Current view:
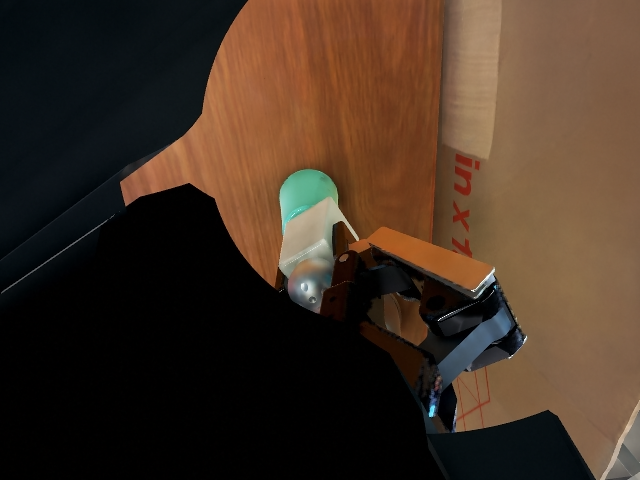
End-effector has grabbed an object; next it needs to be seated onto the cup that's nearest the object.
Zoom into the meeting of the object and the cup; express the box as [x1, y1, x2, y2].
[220, 150, 420, 350]
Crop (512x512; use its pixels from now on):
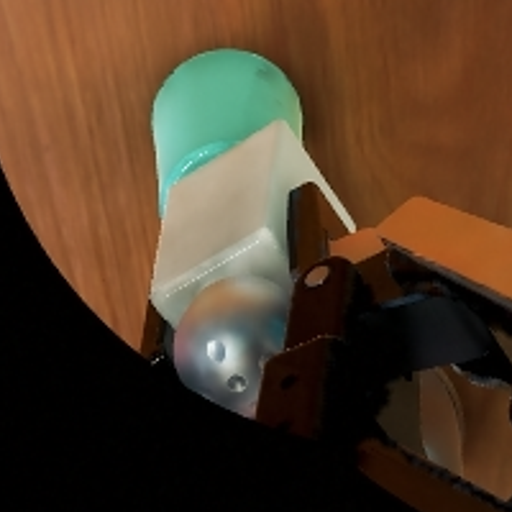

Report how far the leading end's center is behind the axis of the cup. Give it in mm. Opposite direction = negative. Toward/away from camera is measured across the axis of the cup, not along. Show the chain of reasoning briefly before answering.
Leading end at (262, 207), cup at (234, 212)
Gap along the axis ≈ 5.2 mm
Pushed straight on, it lands at (260, 198)
Its miss has a component of 10.5 px toward the viewer
Scale that way ≈ 3.46 px/mm
Offset = 10.5 / 3.46 = 3.0 mm
Answer: -3.0

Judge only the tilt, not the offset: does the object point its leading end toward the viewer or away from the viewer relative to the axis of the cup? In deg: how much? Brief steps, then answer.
Leading end at (262, 207)
50 mm back along its center line: (248, 303)
If it were straight, that would be at (277, 313)
The difference has a component of 12.2 px toward the viewer
At about 4.14 px/mm, that's 12.2 / 4.14 = 2.9 mm
Its tail end leans asin(2.9 / 50) = 3° that way, so its leading end points away from the viewer
Answer: 3° away

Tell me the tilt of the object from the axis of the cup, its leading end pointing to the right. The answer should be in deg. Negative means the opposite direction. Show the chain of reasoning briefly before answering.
Leading end at (262, 207)
50 mm back along its center line: (248, 303)
If it were straight, that would be at (277, 313)
The difference has a component of 27.8 px to the left
At about 4.89 px/mm, that's 27.8 / 4.89 = 5.7 mm
Its tail end leans asin(5.7 / 50) = 7° that way, so its leading end points to the right
Answer: +7

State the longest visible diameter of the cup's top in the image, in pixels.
146

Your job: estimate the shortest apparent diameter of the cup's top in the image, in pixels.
130

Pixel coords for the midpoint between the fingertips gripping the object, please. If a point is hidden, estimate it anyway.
(255, 255)

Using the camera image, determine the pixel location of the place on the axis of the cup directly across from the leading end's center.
(235, 220)
